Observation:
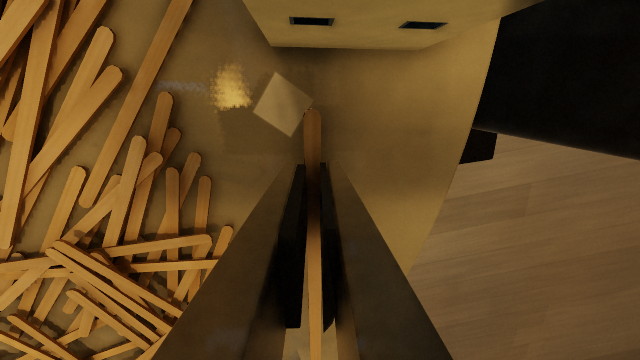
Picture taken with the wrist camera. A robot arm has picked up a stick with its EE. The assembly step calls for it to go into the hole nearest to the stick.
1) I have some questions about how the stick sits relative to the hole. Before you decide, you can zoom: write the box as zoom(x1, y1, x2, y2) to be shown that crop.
zoom(180, 0, 410, 230)
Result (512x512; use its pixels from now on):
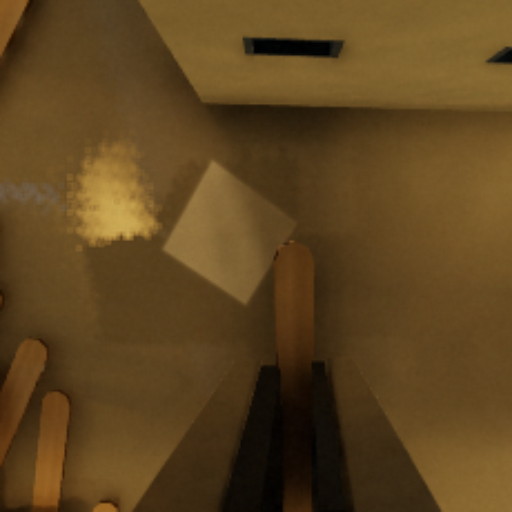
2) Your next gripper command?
Twist the stick 9° counterclockwise, as seen from its tail end. Then slide it straight in.
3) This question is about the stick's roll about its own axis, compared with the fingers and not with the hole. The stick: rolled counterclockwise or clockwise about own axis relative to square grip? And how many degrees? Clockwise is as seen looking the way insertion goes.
12° clockwise
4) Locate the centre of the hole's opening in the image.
[292, 47]
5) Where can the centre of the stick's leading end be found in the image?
[293, 240]
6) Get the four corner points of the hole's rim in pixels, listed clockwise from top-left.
[251, 38], [335, 42], [330, 56], [253, 53]
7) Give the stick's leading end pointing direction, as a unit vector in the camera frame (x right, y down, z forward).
[0.00, -0.93, -0.38]
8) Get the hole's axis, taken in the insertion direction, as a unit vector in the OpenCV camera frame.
[0.01, -0.93, -0.37]
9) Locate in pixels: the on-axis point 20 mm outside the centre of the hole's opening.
[293, 226]
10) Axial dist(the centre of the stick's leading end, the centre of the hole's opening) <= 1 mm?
No
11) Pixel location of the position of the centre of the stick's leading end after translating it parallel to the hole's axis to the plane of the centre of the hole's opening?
[292, 48]
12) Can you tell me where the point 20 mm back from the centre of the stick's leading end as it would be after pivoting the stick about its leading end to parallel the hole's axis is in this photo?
[293, 378]
